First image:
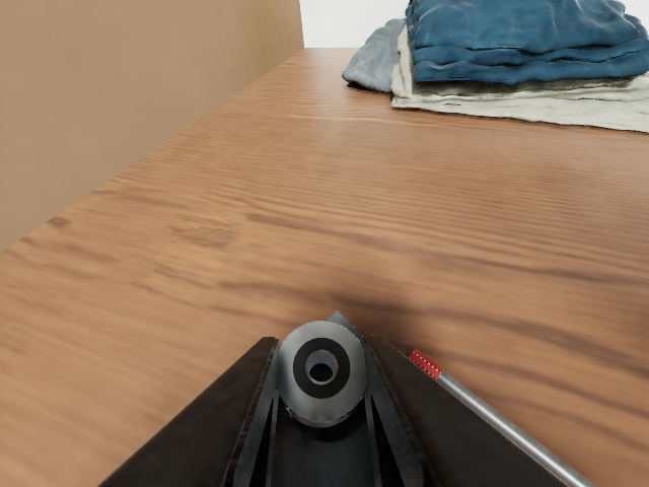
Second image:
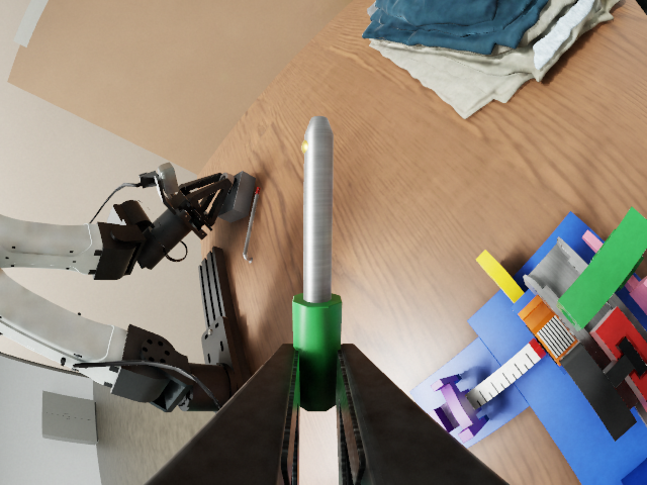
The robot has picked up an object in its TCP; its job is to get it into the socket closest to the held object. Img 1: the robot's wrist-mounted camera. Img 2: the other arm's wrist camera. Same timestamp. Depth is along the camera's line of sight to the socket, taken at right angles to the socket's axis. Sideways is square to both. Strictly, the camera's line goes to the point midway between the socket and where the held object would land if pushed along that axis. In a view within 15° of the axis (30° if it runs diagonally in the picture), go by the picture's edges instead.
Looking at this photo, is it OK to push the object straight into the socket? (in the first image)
No. Swing the object's back end 4 degrees left and 6 degrees away from the camera, pivoting on its leading end. Shift the object 1.6 mm right and 2.8 mm toward the camera. Then push it straight in.

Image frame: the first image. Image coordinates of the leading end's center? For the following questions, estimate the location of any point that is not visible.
(320, 376)

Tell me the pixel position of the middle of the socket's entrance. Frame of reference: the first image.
(328, 389)

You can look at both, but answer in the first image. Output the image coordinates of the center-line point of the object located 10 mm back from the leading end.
(321, 369)

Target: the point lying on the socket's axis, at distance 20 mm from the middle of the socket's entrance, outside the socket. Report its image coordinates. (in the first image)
(324, 370)

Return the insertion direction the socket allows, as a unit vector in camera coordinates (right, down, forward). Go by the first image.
[0.07, 0.69, 0.72]

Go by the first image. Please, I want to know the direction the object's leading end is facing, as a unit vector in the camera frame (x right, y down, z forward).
[-0.03, 0.62, 0.78]

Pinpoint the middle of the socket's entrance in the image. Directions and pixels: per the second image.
(231, 185)

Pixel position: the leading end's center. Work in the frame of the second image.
(229, 182)

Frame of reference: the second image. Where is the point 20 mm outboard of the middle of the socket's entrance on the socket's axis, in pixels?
(222, 181)

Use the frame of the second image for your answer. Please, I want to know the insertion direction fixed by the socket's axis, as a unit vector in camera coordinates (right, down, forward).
[0.65, 0.31, 0.69]

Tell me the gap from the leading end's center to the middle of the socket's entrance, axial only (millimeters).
6.5 mm

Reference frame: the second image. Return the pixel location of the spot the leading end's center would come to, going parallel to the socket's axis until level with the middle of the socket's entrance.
(232, 184)

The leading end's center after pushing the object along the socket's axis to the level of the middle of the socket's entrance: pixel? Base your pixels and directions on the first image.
(322, 382)
